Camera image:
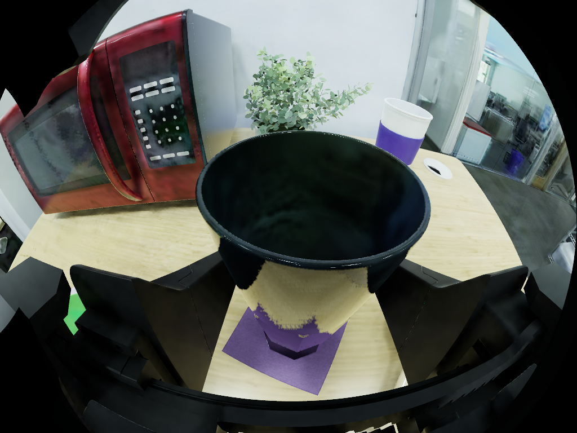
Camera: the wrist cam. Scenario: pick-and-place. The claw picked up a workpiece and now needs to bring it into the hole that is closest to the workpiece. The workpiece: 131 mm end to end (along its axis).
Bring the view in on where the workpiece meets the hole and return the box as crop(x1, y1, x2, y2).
crop(130, 130, 430, 430)
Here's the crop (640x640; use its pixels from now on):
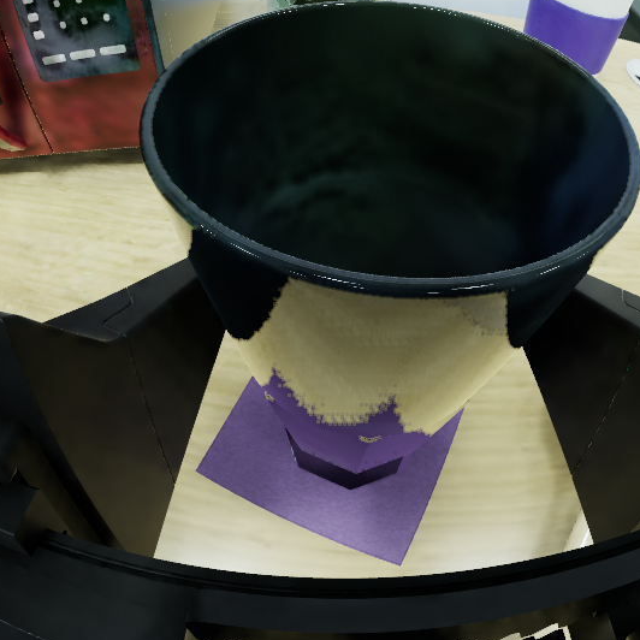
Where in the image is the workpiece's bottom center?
[357, 405]
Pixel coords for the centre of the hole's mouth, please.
[352, 420]
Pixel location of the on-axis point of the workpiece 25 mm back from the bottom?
[361, 379]
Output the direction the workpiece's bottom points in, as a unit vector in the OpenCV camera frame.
[-0.02, 0.74, 0.67]
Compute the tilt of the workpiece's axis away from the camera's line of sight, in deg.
21 degrees
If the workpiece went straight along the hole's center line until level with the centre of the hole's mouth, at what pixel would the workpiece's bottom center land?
[353, 420]
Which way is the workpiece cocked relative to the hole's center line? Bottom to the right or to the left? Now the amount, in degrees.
right, 1 degree
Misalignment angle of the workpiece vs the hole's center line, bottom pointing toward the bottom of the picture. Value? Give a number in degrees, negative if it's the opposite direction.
+6
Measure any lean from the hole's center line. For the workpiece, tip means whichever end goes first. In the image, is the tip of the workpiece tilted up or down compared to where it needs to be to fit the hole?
down
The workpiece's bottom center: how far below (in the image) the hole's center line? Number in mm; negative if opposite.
0.0
